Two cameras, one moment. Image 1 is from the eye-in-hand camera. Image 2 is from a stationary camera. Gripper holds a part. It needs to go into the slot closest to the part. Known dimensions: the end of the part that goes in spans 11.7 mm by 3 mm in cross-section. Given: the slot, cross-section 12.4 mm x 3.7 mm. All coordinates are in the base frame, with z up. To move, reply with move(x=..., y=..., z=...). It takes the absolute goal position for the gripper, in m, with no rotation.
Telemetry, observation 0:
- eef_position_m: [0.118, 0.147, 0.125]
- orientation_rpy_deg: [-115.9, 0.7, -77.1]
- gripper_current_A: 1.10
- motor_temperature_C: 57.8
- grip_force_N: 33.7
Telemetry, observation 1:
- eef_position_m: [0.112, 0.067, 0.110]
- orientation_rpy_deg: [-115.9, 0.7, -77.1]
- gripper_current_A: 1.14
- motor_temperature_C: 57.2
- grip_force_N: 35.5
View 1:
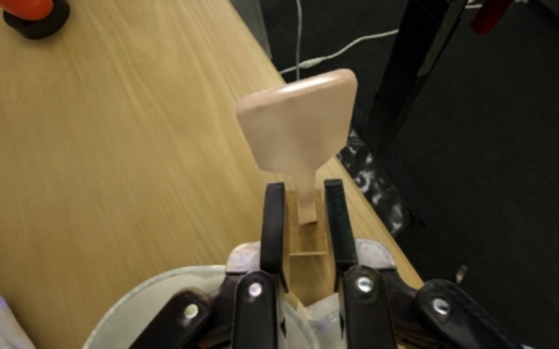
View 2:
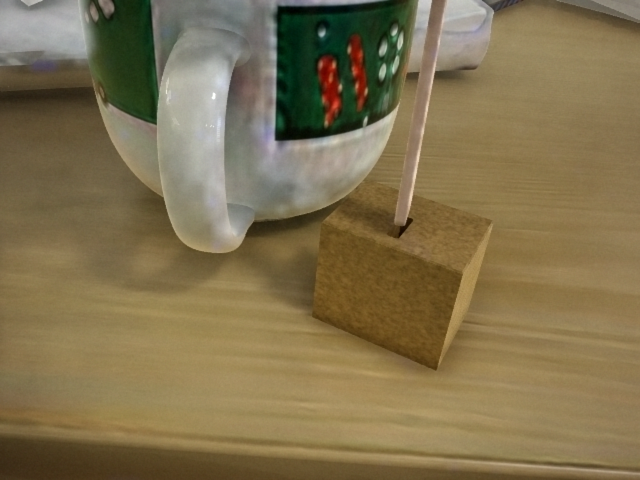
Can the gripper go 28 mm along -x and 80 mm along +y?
move(x=0.084, y=0.147, z=0.110)
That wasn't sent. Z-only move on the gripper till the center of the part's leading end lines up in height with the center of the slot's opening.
move(x=0.112, y=0.067, z=0.107)
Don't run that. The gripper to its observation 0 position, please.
move(x=0.118, y=0.147, z=0.125)
